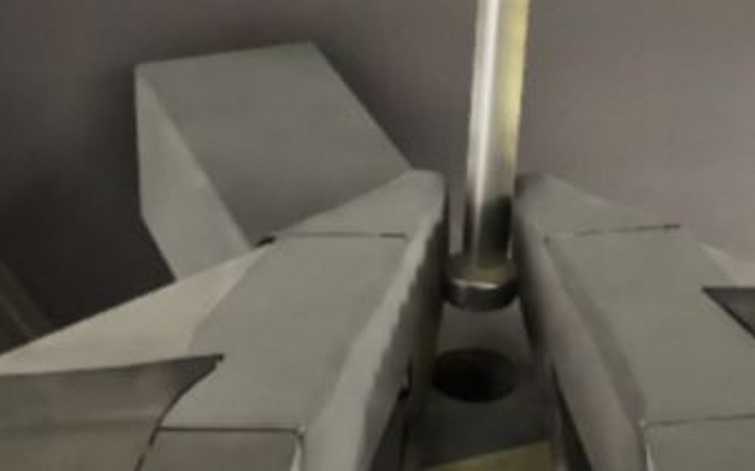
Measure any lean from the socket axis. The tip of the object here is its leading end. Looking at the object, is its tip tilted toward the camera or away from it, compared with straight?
toward

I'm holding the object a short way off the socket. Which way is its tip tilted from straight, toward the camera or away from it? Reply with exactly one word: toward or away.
toward

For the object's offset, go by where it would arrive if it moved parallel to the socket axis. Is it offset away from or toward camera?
Toward
